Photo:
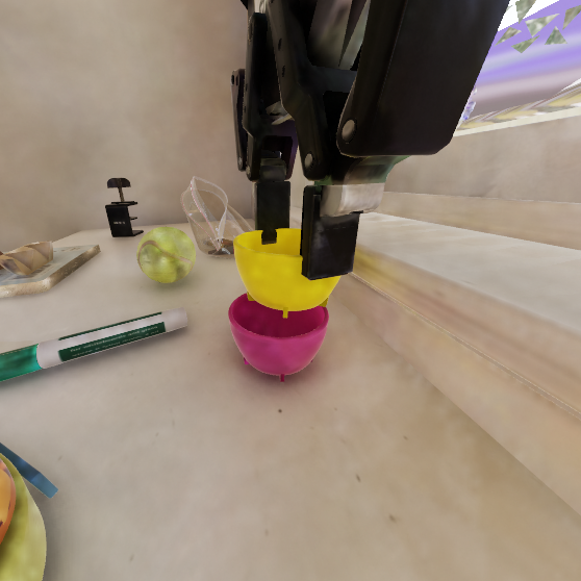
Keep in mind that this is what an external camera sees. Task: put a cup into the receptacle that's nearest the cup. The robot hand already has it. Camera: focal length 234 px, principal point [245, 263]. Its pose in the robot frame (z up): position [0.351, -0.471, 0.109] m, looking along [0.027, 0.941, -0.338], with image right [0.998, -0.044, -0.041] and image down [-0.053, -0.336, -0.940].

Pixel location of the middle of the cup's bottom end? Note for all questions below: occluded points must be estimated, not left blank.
[286, 297]
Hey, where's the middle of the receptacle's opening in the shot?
[277, 308]
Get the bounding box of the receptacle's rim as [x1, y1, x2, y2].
[232, 288, 324, 337]
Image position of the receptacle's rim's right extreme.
[324, 310]
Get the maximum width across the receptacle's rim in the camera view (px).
92 px
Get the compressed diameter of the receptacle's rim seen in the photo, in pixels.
48 px
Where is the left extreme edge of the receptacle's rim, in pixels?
[232, 306]
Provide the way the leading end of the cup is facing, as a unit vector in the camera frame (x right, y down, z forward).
[0.01, 0.94, 0.34]
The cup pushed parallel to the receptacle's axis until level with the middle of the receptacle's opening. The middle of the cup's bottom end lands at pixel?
[286, 310]
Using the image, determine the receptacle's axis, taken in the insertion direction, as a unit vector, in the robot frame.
[0.00, 0.00, -1.00]
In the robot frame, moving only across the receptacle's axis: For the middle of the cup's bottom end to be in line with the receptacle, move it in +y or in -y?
+y
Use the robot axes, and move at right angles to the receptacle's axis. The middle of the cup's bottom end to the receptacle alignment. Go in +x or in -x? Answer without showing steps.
-x
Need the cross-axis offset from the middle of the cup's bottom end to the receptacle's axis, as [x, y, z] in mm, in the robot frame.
[-4.8, 3.2, 0.0]
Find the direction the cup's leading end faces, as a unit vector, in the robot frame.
[-0.03, 0.00, -1.00]
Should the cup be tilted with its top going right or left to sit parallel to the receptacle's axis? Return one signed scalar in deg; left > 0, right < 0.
1
